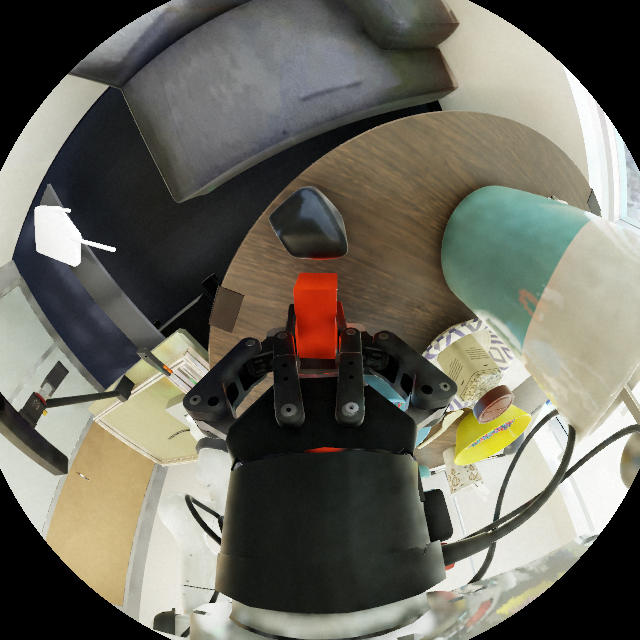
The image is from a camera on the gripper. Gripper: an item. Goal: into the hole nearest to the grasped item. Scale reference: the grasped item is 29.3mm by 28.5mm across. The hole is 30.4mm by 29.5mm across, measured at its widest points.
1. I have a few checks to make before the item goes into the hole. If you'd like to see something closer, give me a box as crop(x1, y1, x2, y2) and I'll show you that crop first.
crop(260, 240, 410, 390)
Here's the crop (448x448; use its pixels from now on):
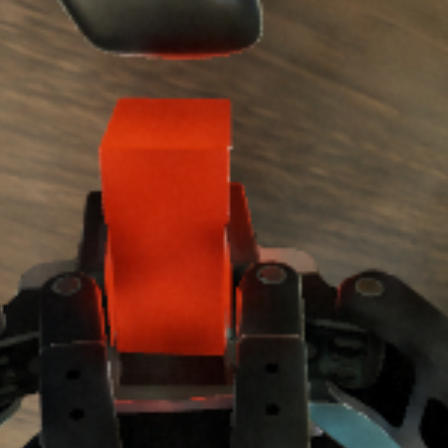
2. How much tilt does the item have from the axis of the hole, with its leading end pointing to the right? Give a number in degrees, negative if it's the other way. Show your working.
Leading end at (174, 319)
50 mm back along its center line: (169, 156)
If it were straight, that would be at (181, 157)
The difference has a component of 11.6 px to the left
At about 4.22 px/mm, that's 11.6 / 4.22 = 2.7 mm
Its rear end leans asin(2.7 / 50) = 3° that way, so its leading end points to the right
Answer: 3
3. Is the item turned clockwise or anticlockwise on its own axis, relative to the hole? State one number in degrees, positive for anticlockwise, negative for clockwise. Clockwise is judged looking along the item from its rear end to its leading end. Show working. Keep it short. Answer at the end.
Across its leading end, its midline runs from (123, 317) to (226, 321)
Matched to the hole, that would run from (122, 321) to (225, 317)
So it's rolled about 7° clockwise
Answer: -7
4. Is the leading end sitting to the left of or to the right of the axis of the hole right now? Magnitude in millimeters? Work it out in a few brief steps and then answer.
Leading end at (174, 319), hole at (174, 346)
Gap along the axis ≈ 1.8 mm
Pushed straight in, it lands at (174, 324)
Its miss has a component of 1.2 px to the left
Scale that way ≈ 3.68 px/mm
Offset = 1.2 / 3.68 = 0.3 mm
Answer: Left, 0.3 mm
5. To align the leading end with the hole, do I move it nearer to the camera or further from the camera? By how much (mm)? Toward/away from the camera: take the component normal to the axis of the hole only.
Nearer, 8.8 mm
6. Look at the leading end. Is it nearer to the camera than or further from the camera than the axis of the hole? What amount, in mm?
Further, 8.8 mm
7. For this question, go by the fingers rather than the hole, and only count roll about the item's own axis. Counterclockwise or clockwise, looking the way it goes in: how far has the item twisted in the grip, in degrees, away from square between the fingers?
clockwise, 7 degrees
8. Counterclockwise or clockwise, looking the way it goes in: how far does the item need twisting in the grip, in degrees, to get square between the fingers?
counterclockwise, 7 degrees
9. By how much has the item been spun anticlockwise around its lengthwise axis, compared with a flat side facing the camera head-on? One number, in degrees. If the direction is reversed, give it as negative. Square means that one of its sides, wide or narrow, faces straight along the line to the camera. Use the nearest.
-5
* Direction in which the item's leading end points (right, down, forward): [0.02, 0.84, 0.55]
